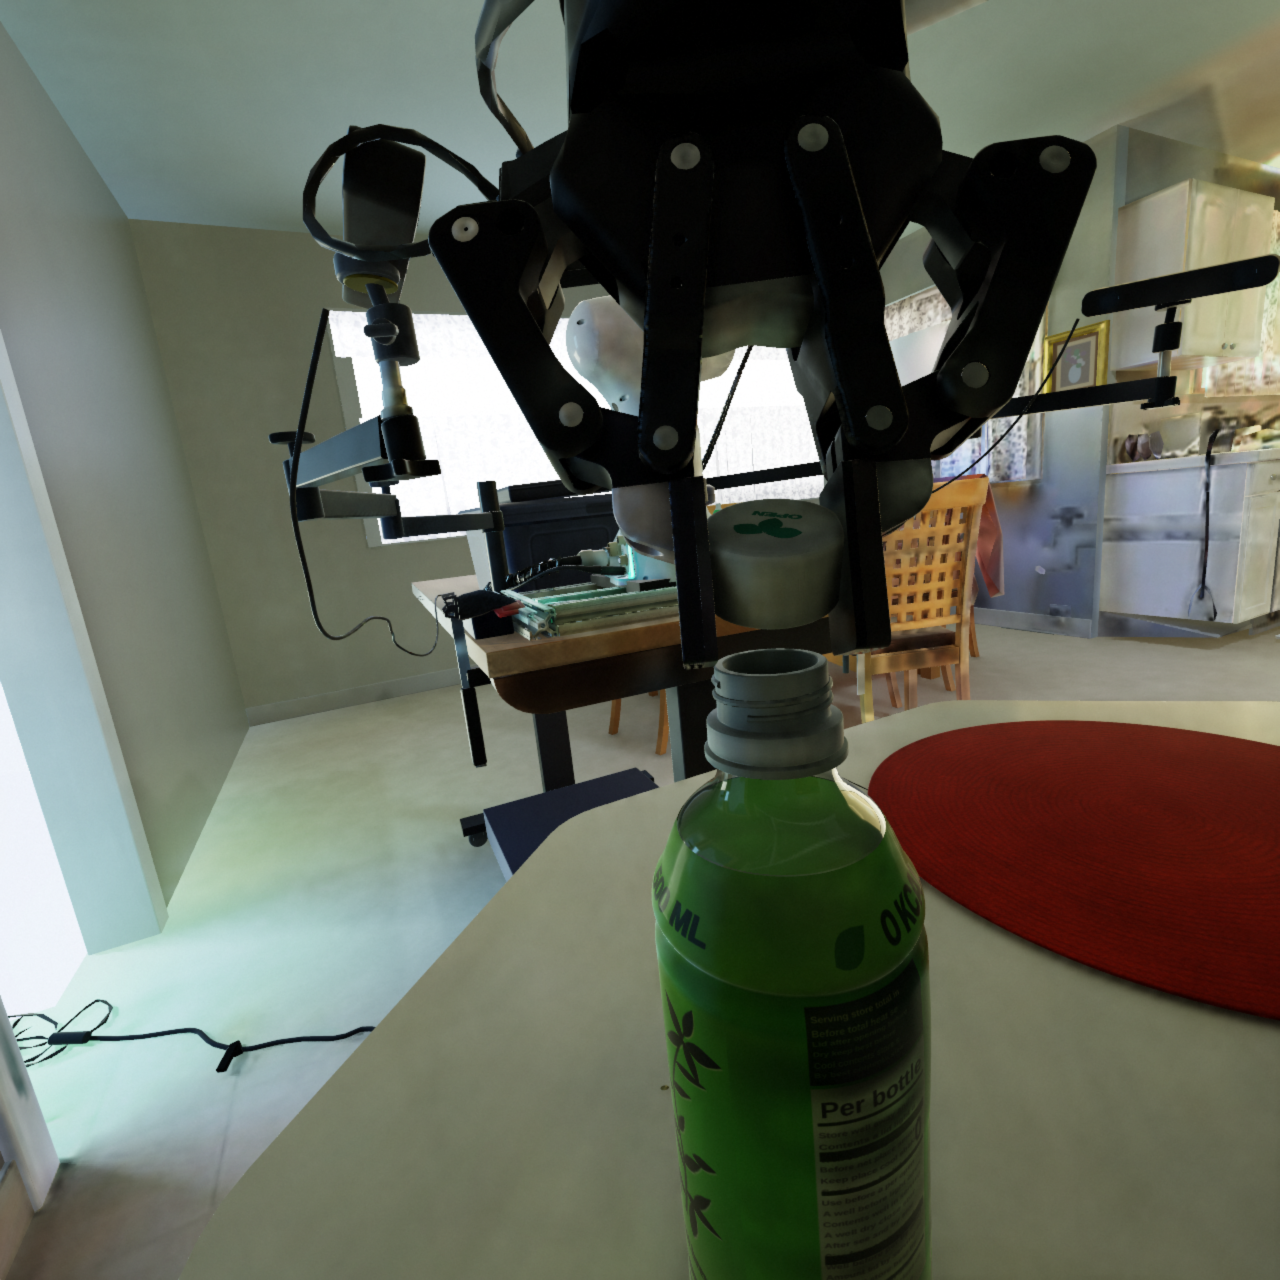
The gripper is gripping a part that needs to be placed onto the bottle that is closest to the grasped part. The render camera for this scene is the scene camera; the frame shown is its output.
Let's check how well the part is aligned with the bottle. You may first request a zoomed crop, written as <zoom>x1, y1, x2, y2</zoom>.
<zoom>650, 480, 880, 710</zoom>
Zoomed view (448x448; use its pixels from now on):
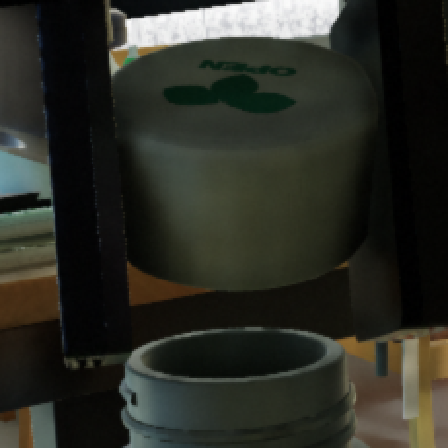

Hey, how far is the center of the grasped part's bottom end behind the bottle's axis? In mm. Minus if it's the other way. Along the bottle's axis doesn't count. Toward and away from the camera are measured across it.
0

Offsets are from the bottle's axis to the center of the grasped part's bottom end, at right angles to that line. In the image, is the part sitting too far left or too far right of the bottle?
Right

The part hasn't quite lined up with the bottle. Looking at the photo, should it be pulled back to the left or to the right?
It should be pulled back to the left.

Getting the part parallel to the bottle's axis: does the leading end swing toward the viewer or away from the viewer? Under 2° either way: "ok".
Toward

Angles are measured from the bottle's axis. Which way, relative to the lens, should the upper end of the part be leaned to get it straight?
Away from the lens

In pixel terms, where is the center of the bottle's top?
[233, 353]

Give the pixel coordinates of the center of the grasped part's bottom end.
[234, 224]

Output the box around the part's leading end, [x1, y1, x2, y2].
[103, 164, 370, 296]

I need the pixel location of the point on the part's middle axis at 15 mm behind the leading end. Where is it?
[235, 103]

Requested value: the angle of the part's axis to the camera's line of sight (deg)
60°

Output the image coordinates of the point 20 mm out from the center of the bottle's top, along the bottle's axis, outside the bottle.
[223, 182]

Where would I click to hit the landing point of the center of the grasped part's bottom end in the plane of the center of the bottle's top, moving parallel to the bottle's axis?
[241, 351]

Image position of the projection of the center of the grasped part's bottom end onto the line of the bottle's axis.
[225, 225]

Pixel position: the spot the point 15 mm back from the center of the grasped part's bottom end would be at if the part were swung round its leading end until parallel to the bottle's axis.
[226, 91]
